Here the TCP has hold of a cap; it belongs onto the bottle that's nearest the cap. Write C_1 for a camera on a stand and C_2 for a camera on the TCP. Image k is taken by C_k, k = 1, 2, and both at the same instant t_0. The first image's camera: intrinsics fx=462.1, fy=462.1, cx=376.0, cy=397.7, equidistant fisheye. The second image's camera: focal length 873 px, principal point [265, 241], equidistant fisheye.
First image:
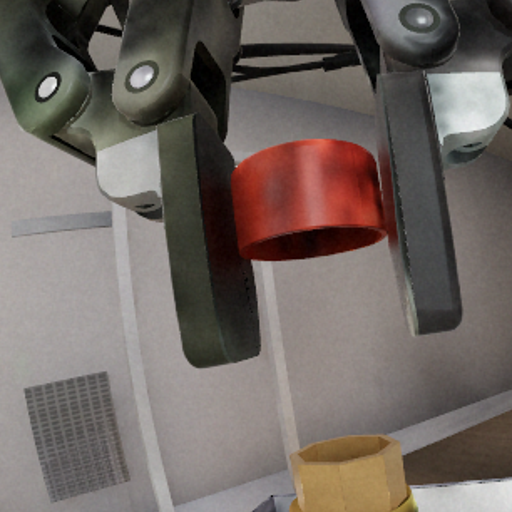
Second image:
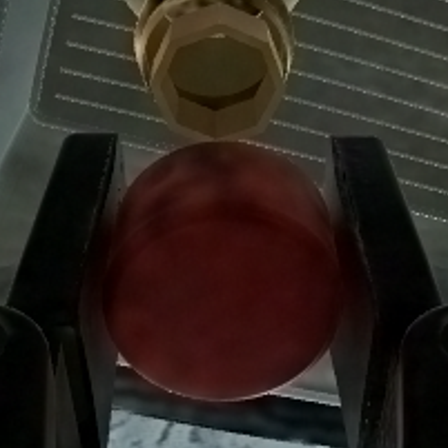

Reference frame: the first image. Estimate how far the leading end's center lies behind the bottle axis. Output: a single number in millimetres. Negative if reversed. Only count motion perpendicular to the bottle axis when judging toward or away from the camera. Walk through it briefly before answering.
The first image: leading end at [313, 245], bottle at [343, 448]
The second image: leading end at [223, 239], bottle at [217, 87]
Let g be the gap along the axis, d the offset away from the first image's camera, and s the offset to the right in the first image
s ≈ -0.1 mm
In the first image it looks 32.8 mm out along the axis: 0.97 g + 0.25 d = 32.8
In the second image it looks 16.9 mm out along the axis: 0.39 g - 0.92 d - 0.08 s = 16.9
Solving: g = 34.7 mm, d = -3.6 mm
=> -3.6
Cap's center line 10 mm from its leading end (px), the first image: [306, 188]
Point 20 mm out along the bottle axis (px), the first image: [326, 334]
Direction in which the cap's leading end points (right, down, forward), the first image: [0.13, 0.98, 0.15]
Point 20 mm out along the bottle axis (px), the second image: [218, 150]
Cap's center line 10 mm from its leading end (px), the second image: [224, 292]
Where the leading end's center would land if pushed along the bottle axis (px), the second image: [219, 110]
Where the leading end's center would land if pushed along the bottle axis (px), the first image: [343, 454]
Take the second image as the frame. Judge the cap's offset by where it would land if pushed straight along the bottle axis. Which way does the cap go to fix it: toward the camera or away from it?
Toward the camera, 3.7 mm.
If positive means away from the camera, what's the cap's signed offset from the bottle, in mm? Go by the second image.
+3.7 mm
